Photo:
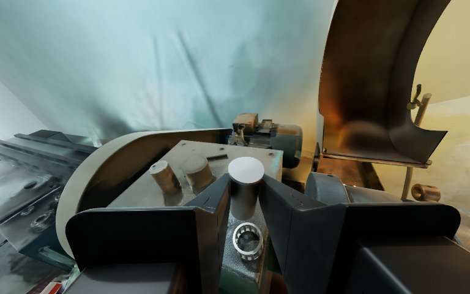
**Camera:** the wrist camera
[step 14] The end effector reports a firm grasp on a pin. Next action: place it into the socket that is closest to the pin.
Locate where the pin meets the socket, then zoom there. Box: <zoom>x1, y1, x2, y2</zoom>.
<zoom>180, 150, 300, 270</zoom>
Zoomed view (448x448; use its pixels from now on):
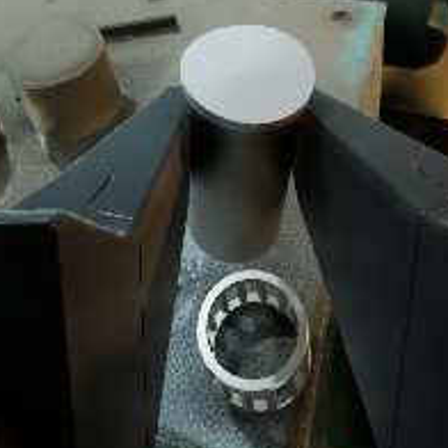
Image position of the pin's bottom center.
(233, 217)
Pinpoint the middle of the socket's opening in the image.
(251, 325)
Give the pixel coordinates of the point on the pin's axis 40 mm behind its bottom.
(245, 91)
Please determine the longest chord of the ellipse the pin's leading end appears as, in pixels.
94 px
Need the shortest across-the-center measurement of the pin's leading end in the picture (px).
87 px
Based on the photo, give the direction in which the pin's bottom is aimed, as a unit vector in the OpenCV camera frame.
[-0.02, 0.79, 0.61]
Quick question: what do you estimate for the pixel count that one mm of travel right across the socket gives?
4.6
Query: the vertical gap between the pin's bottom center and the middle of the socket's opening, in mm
22.6 mm
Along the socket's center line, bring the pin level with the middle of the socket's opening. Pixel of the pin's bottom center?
(245, 270)
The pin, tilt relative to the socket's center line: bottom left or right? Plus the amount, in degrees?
left, 9°
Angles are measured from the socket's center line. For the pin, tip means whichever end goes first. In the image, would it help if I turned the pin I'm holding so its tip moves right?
Yes
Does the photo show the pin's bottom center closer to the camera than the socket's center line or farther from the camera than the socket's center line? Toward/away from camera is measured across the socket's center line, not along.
farther
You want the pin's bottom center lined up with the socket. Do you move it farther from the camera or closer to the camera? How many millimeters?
closer, 12.0 mm
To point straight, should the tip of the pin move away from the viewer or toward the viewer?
toward
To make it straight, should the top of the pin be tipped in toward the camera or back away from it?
It should be tipped 4 degrees back away from the camera.
